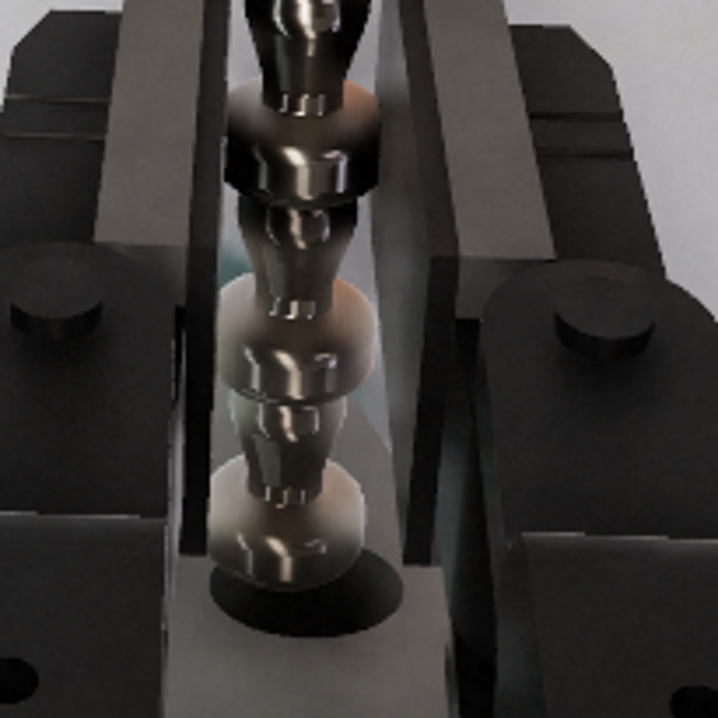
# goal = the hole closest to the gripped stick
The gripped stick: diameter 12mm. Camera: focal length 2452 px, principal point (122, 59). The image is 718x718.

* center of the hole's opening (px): (306, 585)
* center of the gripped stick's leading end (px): (281, 549)
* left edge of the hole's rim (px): (208, 582)
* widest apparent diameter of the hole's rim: 194 px
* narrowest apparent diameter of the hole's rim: 100 px
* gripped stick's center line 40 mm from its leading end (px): (304, 62)
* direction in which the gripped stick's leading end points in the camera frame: [-0.01, 0.90, 0.44]
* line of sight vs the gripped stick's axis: 53.0°
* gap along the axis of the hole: 4 mm
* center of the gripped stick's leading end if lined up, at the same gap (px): (307, 540)
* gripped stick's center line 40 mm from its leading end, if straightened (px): (290, 34)
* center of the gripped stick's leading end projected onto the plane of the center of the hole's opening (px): (280, 596)
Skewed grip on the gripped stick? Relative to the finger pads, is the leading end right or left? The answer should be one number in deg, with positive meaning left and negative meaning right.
-0.2
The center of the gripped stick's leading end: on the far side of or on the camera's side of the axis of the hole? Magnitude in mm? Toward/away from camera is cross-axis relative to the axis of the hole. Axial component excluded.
camera's side, 2 mm
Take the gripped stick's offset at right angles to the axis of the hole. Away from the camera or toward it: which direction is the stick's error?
Toward the camera.
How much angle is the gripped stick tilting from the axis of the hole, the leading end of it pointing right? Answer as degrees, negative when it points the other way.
-1.4
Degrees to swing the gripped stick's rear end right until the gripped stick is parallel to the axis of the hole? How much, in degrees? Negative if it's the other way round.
-1.4
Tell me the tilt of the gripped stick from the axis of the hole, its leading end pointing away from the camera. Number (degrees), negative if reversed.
7.2
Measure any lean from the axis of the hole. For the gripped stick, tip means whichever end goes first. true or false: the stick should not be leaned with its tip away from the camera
true
